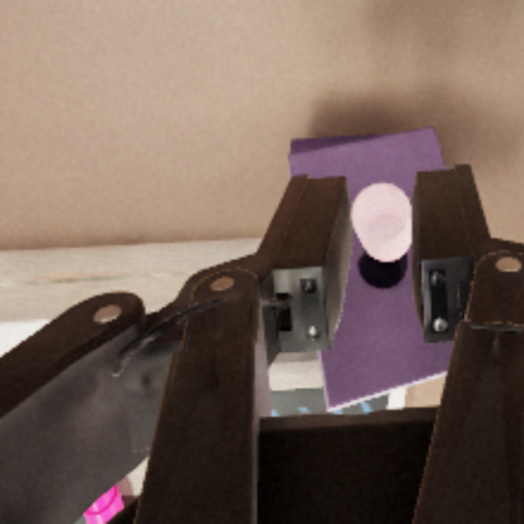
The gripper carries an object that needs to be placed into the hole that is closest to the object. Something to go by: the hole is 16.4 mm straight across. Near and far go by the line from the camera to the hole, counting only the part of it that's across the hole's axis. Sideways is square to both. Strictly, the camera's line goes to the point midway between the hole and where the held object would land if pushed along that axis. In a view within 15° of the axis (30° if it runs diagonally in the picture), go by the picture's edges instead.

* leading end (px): (387, 234)
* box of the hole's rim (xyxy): [357, 236, 407, 288]
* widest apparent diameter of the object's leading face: 53 px
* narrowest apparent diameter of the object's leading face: 50 px
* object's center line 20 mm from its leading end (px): (383, 221)
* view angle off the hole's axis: 15 degrees

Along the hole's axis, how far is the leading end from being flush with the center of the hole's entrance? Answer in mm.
Unclear when looking along the axis: about 16 to 39 mm. A look from the side would help.
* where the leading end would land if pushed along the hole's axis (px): (380, 251)
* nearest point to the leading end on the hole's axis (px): (390, 245)

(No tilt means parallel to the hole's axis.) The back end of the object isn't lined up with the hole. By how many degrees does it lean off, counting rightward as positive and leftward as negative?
-6°

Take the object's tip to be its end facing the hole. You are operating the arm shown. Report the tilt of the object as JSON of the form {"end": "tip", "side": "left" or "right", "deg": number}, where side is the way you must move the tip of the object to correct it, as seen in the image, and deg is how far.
{"end": "tip", "side": "left", "deg": 6}

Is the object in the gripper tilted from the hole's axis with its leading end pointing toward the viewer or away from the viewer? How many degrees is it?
9 degrees away

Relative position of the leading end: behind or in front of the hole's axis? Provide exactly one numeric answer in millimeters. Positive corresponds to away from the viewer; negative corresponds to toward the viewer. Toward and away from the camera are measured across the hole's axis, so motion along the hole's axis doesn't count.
3

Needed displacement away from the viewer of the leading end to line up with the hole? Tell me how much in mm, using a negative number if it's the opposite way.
-3
